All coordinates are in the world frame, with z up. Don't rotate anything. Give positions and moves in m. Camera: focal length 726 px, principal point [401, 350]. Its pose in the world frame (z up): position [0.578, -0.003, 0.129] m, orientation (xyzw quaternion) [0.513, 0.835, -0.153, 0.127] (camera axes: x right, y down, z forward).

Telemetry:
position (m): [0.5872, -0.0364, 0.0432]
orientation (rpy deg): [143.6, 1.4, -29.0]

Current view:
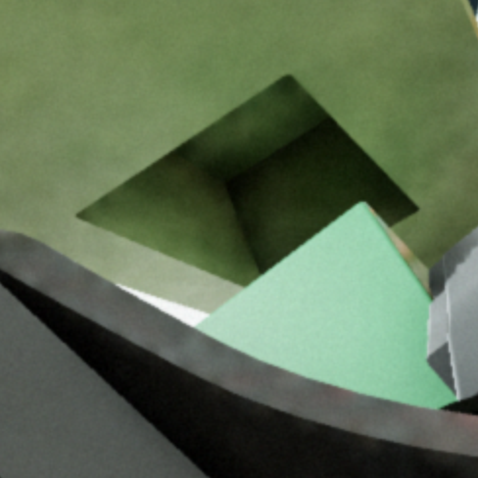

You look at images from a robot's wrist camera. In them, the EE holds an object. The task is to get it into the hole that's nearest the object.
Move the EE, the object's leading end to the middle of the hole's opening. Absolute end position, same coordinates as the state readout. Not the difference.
[0.5791, -0.0478, 0.0437]
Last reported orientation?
[143.6, 1.4, -29.0]
